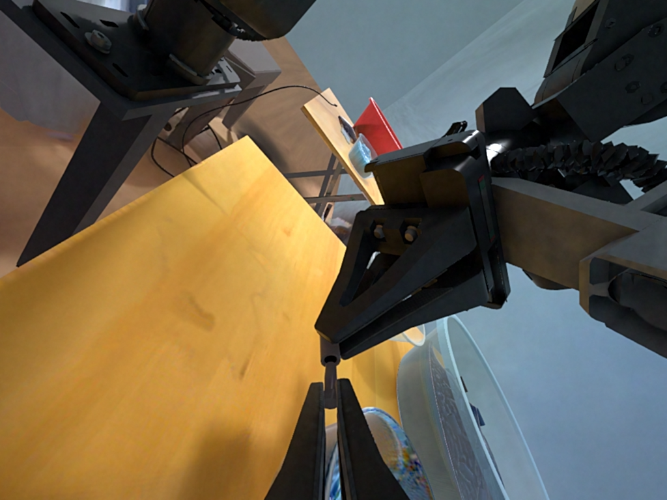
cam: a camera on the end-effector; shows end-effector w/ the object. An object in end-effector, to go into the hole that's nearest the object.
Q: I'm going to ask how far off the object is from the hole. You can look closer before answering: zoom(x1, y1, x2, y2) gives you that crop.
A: zoom(290, 320, 390, 420)
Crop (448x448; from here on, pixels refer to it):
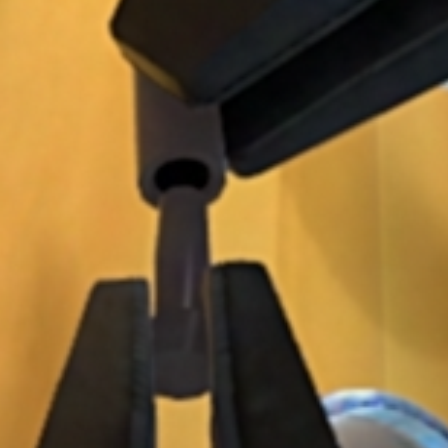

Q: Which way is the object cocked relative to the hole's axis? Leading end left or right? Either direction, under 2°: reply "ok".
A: Right

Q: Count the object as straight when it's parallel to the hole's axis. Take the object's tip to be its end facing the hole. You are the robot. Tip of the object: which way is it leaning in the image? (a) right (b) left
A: a

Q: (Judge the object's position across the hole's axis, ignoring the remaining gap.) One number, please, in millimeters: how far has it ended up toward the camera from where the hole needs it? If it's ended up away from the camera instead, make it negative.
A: -2 mm

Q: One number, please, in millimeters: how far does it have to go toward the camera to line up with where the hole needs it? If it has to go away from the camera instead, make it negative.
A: +2 mm
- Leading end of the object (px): [183, 203]
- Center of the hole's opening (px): [182, 182]
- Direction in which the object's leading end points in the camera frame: [0.01, -0.44, 0.90]
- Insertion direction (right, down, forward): [-0.06, -0.41, 0.91]
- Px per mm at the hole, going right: 10.7
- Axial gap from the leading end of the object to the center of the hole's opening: 1 mm
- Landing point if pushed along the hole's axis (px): [183, 194]
